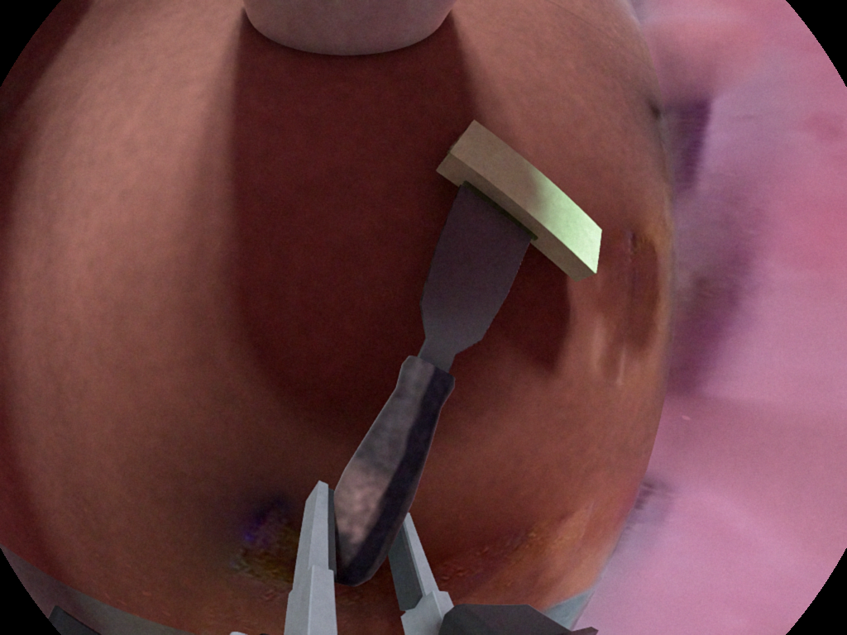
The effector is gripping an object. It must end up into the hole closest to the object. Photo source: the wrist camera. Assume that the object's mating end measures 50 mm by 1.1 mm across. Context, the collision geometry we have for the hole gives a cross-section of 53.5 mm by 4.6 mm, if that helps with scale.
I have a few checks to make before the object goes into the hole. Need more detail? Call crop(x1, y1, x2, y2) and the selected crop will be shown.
crop(240, 100, 680, 540)
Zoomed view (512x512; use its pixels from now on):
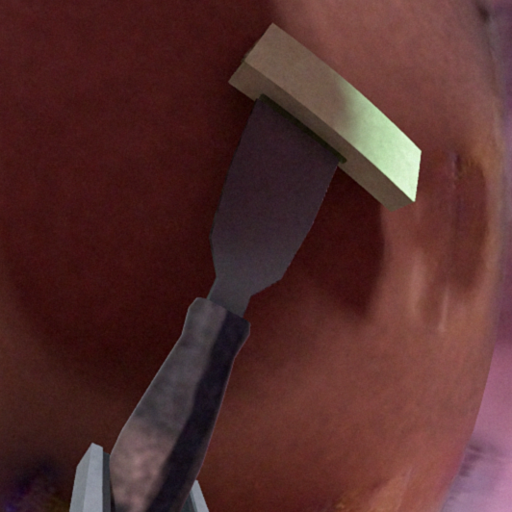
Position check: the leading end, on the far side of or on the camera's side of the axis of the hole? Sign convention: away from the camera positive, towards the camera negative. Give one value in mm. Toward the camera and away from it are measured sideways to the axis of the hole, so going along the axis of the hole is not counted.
-3
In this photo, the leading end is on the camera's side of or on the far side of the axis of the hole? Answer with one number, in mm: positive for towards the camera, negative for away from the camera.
3
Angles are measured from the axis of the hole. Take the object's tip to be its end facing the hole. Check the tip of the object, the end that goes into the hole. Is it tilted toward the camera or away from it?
Toward the camera
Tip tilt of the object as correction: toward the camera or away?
As correction, the tip should be tilted 5° away from the camera.
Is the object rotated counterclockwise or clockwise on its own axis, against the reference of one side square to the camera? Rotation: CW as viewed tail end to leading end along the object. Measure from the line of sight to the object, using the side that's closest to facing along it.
Clockwise
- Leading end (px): (299, 129)
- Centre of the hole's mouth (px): (304, 129)
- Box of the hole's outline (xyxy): [257, 92, 348, 164]
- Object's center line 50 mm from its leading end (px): (263, 217)
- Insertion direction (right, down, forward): [0.41, -0.81, 0.41]
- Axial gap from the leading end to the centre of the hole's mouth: 5 mm
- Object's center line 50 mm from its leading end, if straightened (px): (263, 211)
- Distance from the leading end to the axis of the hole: 3 mm
